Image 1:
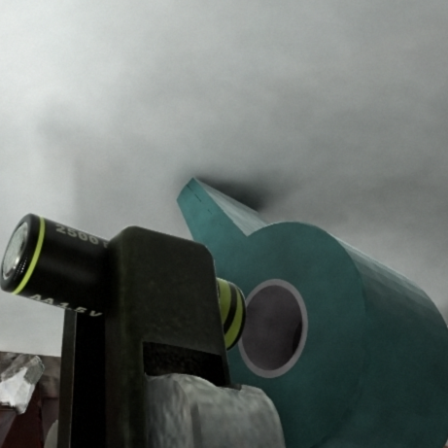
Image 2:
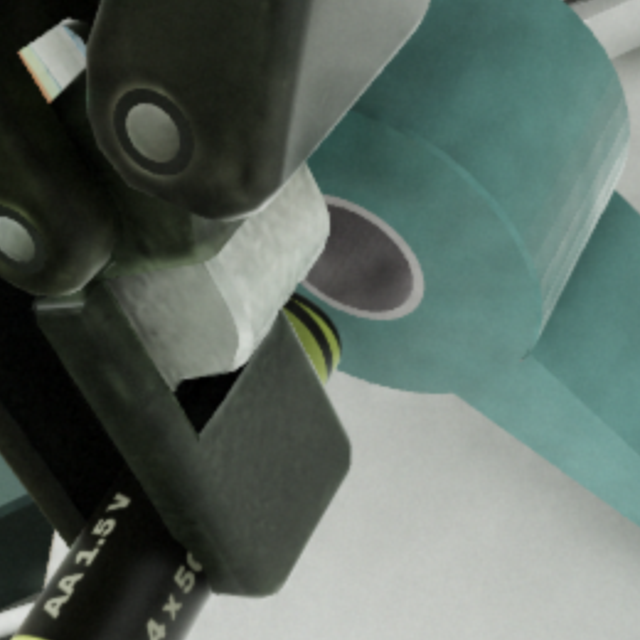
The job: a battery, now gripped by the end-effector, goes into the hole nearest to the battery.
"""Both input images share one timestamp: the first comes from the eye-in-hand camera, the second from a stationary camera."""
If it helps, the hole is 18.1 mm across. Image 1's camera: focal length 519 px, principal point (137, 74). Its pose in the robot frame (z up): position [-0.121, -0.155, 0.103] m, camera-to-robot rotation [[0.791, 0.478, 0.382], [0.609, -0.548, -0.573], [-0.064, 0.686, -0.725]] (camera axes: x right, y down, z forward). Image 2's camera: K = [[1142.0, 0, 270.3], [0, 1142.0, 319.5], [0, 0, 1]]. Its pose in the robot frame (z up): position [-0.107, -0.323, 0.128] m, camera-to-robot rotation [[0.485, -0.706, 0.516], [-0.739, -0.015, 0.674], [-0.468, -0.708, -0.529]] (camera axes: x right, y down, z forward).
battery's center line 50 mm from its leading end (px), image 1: (16, 250)
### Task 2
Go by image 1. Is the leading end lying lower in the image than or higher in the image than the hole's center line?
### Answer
lower
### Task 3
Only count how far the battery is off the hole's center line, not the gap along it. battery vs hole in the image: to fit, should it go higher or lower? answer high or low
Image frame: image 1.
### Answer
high
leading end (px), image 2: (292, 319)
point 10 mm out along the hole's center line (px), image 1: (238, 312)
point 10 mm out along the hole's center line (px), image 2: (307, 316)
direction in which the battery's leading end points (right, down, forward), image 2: [0.42, -0.69, 0.59]
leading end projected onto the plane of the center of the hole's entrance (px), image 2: (340, 247)
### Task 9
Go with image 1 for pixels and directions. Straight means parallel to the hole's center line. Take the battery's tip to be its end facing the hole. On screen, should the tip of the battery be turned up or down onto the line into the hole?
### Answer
down
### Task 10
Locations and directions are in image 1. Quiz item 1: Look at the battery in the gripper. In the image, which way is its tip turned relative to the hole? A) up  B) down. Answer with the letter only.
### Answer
A
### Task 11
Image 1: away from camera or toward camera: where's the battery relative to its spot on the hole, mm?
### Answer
toward camera, 1 mm
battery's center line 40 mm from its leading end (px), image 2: (120, 608)
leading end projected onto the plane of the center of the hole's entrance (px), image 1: (270, 335)
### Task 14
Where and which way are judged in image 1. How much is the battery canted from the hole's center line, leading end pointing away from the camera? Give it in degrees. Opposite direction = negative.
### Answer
-4
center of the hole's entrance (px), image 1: (270, 326)
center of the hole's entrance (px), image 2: (345, 259)
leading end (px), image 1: (230, 318)
